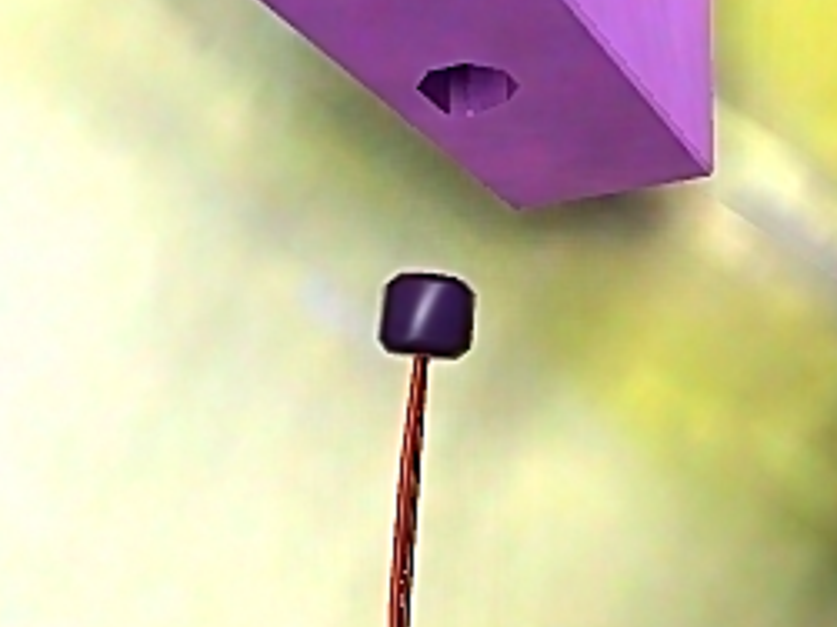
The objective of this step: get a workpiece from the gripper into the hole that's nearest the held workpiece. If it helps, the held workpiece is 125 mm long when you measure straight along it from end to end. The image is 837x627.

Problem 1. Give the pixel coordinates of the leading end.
(428, 277)

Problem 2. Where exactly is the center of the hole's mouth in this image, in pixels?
(470, 89)

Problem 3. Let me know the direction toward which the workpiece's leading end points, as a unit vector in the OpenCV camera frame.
[0.07, -1.00, 0.00]

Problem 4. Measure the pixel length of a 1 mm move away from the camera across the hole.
6.4

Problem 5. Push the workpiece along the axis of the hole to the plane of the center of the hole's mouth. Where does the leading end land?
(431, 84)

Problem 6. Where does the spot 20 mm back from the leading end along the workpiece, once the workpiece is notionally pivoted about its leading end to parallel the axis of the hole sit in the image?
(424, 573)

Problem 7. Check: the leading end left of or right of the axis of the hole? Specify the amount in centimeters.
left, 0.27 cm

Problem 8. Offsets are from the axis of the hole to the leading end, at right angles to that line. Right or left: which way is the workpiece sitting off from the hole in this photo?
left

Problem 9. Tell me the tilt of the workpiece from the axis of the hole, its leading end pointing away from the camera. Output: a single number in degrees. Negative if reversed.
-10.3

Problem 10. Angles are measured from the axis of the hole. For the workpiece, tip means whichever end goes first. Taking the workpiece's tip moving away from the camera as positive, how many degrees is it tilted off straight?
-10.3°

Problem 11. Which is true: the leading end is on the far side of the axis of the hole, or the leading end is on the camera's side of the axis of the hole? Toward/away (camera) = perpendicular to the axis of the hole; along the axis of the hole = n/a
camera's side

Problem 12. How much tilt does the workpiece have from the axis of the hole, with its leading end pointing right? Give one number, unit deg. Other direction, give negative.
3.4

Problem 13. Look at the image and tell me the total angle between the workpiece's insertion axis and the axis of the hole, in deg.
10.9 degrees
